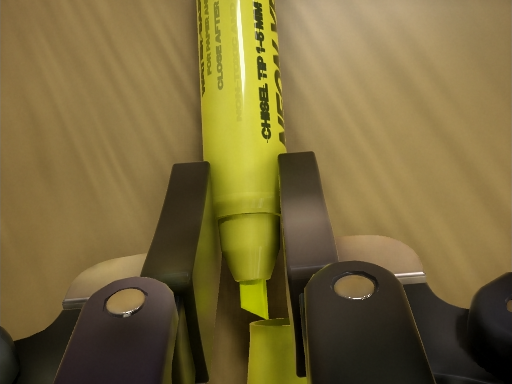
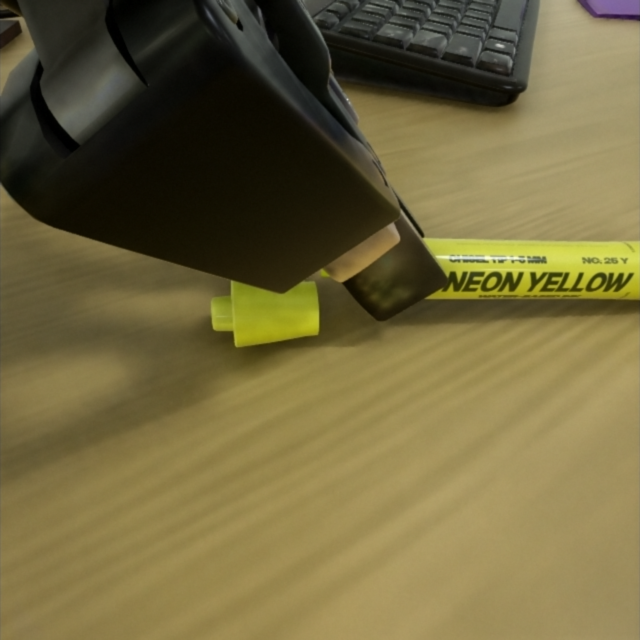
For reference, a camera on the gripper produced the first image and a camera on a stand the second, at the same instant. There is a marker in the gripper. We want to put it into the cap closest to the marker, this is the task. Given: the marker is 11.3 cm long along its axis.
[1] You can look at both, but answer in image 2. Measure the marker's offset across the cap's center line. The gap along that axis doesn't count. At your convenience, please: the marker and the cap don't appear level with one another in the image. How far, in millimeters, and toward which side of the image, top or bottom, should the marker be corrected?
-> Toward the bottom, 10 mm

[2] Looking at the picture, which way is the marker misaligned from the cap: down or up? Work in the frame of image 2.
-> Up

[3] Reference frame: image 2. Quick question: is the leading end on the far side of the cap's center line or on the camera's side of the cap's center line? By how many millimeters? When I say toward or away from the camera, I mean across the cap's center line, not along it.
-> camera's side, 3 mm

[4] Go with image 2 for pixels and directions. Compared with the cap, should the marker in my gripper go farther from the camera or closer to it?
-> It should go farther from the camera.

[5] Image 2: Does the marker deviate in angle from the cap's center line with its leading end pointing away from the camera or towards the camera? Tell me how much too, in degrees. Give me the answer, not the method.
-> towards, 3°

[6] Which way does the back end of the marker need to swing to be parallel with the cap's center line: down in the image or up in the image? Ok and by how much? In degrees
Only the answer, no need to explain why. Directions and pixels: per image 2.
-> up, 3°

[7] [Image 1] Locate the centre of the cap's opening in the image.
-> [284, 321]

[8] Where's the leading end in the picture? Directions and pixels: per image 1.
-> [259, 319]

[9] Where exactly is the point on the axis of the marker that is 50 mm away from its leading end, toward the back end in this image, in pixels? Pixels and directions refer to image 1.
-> [244, 75]

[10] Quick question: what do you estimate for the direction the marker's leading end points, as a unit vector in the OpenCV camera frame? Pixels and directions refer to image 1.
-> [0.06, 0.98, -0.20]

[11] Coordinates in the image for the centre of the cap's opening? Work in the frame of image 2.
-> [315, 308]

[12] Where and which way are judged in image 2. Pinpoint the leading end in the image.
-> [320, 269]

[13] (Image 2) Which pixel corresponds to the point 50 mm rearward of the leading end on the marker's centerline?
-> [491, 270]

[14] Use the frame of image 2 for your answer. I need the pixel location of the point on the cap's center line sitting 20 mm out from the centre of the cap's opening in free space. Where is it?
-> [386, 304]

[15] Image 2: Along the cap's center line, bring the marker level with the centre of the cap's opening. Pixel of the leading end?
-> [314, 269]

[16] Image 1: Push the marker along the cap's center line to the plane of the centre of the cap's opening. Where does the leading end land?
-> [260, 328]

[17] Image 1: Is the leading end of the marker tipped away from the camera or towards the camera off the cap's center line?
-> towards

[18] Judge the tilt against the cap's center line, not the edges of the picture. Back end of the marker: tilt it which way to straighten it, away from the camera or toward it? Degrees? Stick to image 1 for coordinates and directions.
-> Toward the camera, 5°

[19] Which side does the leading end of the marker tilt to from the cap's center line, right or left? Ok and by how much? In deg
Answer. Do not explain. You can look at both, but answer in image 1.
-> 0°
